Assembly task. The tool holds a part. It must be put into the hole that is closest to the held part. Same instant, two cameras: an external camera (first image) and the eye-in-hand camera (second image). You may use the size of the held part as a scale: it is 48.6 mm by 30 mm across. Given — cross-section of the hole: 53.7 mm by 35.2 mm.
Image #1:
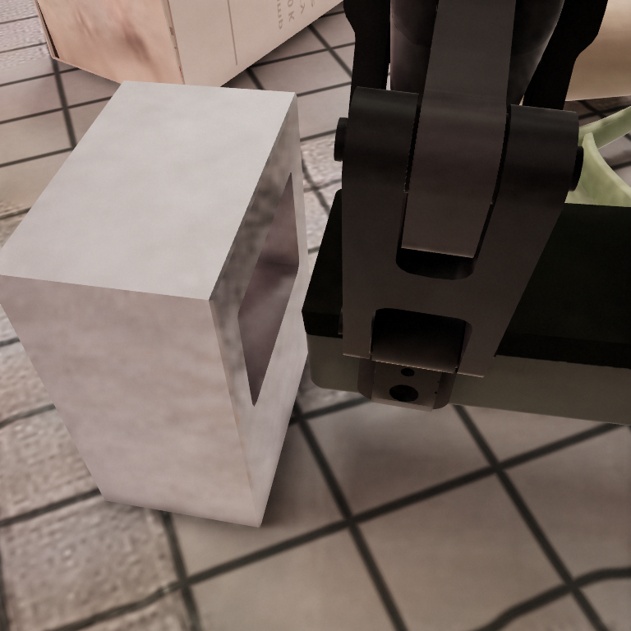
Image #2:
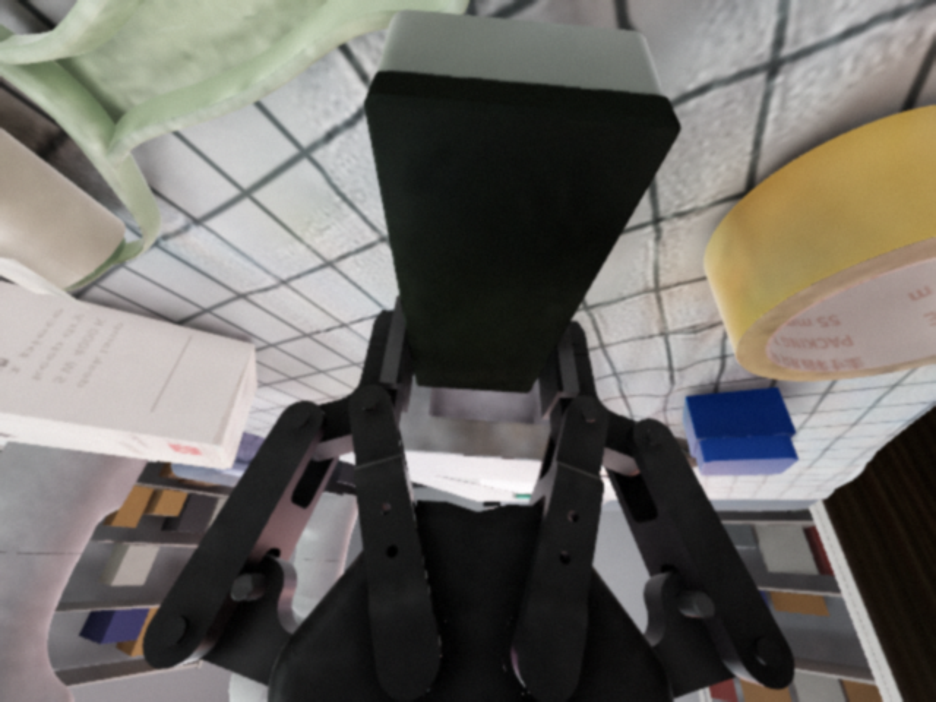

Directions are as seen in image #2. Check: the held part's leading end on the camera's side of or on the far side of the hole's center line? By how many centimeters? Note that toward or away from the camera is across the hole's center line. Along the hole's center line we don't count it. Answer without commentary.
far side, 0.5 cm
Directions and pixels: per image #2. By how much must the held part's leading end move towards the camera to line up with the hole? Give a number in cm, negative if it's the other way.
0.5
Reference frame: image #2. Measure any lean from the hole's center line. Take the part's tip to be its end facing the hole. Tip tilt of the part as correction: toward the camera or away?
As correction, the tip should be tilted 2° toward the camera.
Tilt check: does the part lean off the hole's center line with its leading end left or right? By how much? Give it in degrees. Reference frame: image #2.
0°
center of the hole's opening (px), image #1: (273, 287)
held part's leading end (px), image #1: (321, 284)
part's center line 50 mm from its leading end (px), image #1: (513, 302)
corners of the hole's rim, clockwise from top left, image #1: (291, 169), (299, 265), (253, 411), (236, 317)
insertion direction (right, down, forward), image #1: [-0.98, -0.12, 0.17]
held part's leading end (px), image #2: (474, 359)
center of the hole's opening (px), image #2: (490, 383)
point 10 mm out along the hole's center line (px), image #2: (493, 374)
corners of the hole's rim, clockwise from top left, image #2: (435, 345), (546, 354), (550, 425), (427, 415)
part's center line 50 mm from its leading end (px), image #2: (485, 288)
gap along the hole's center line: 1.1 cm
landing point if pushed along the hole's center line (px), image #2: (472, 370)
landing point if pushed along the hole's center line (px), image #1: (282, 280)
